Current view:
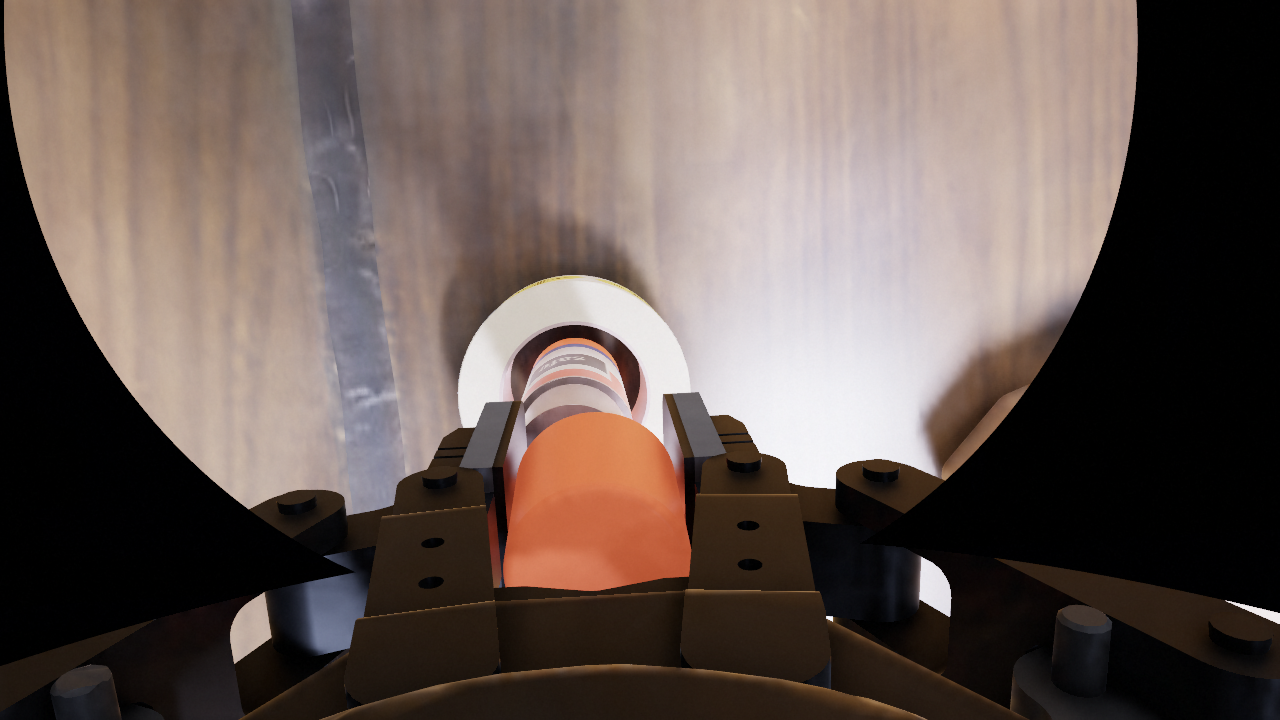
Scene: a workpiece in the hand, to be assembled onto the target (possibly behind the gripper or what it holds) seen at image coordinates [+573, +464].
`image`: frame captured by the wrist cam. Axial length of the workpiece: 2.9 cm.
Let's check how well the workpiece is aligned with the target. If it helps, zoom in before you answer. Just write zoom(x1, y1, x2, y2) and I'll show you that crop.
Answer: zoom(470, 280, 760, 570)
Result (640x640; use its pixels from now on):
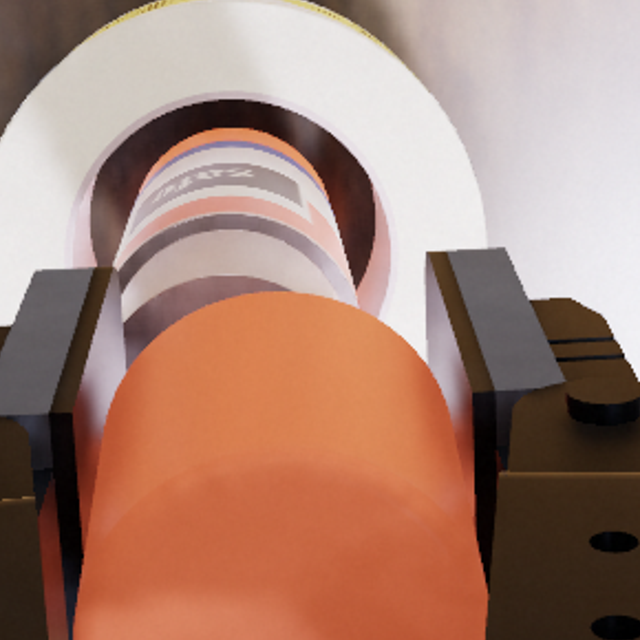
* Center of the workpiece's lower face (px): [278, 455]
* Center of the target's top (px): [228, 407]
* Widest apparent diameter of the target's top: 274 px
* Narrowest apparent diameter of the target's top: 263 px
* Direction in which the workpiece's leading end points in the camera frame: [-0.06, -0.29, 0.95]
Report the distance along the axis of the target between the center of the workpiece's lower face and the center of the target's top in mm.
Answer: Unclear when looking along the axis: probably 14 to 32 mm. A look from the side would help.
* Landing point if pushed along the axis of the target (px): [274, 383]
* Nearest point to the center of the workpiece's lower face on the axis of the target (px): [226, 483]
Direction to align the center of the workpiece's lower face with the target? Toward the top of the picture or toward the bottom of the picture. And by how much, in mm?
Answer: 2.1 mm down
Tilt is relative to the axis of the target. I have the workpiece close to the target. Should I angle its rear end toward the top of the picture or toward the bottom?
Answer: Top
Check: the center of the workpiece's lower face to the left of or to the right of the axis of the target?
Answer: Right
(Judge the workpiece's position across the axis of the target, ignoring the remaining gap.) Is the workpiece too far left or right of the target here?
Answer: right
